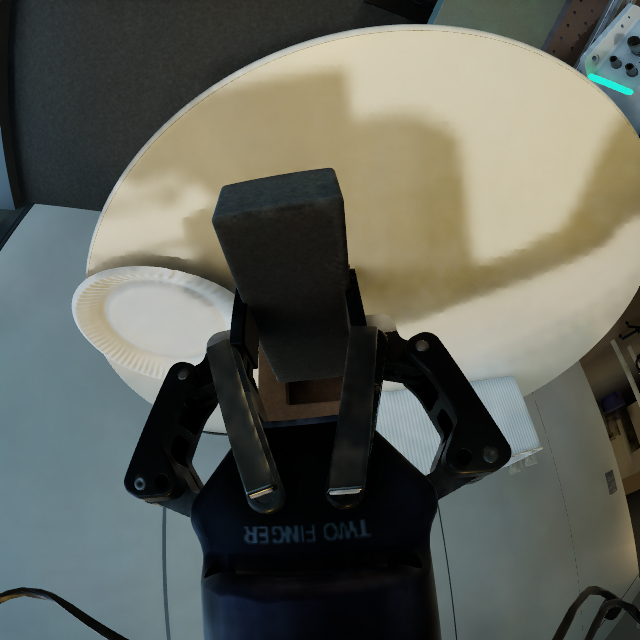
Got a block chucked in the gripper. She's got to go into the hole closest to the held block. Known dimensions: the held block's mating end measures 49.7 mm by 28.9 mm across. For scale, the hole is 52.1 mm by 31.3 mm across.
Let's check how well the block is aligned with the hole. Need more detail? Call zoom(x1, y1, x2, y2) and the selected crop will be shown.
zoom(150, 150, 460, 460)
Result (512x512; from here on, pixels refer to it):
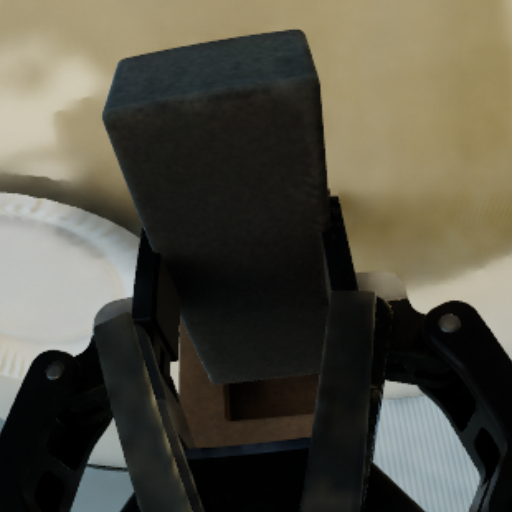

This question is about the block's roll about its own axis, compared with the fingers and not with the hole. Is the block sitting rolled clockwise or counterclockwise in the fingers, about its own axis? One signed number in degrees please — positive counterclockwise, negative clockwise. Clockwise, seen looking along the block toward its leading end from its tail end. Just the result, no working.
0.9

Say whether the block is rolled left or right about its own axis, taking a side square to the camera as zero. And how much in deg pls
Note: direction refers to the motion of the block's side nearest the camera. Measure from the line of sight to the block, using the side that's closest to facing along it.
left, 6.2 degrees

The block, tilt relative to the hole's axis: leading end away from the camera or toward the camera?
toward

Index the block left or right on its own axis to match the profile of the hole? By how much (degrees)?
left, 1.0 degrees

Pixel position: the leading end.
x=271, y=349

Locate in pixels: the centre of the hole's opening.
x=281, y=384

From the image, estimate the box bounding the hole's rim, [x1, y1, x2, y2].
[222, 347, 344, 423]

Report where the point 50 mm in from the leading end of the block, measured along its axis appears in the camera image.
x=253, y=269

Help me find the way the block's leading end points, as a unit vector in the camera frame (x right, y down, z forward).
[0.10, 0.62, 0.78]

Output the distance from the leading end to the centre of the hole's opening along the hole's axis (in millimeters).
28.7 mm

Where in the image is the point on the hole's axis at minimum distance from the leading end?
x=274, y=354

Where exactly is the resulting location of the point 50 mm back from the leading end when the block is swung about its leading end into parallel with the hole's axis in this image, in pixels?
x=255, y=275

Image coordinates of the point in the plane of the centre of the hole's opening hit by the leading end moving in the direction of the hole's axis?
x=278, y=380
